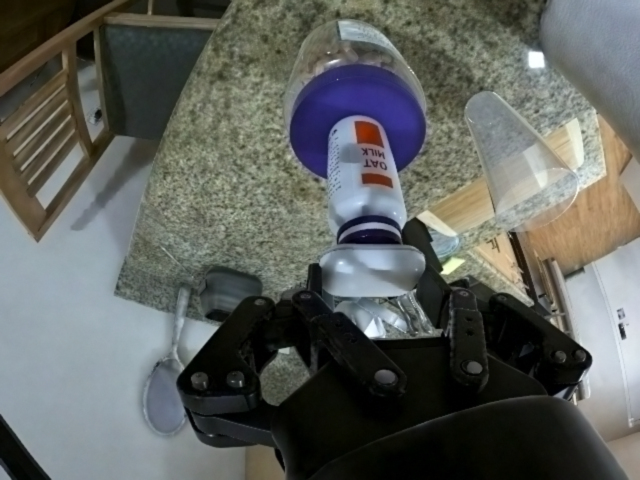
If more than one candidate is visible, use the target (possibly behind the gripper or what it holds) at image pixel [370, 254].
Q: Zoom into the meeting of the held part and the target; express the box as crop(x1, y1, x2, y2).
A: crop(310, 200, 430, 320)
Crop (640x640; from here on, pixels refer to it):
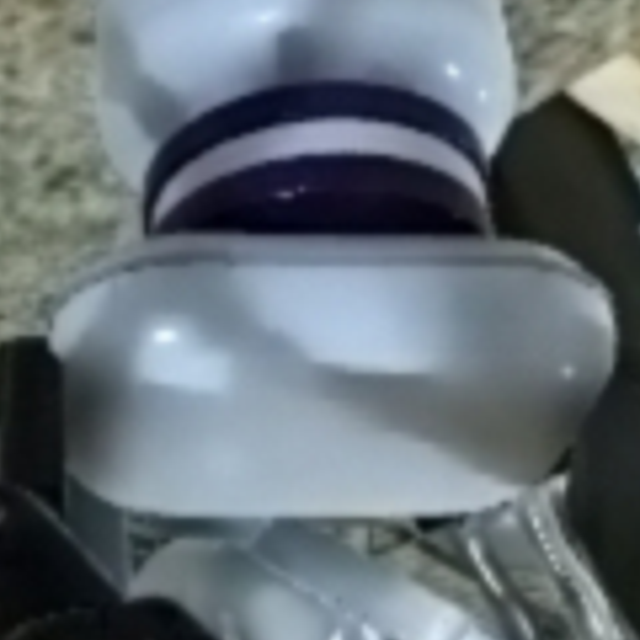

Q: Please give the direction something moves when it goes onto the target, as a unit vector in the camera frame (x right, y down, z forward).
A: [0.00, -0.84, 0.54]

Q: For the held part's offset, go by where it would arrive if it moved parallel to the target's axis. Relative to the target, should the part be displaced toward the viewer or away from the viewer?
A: Toward the viewer

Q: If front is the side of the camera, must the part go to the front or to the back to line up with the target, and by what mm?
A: To the front, 2.4 mm.

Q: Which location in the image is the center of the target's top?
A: (323, 289)

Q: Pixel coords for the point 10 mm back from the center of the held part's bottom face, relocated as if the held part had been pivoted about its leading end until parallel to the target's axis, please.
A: (328, 392)

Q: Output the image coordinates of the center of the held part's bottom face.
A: (320, 310)

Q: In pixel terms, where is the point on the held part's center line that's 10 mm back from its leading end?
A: (326, 392)

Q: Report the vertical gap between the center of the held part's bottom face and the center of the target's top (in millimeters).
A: 1.3

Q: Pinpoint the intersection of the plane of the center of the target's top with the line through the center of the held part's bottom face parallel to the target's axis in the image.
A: (319, 300)
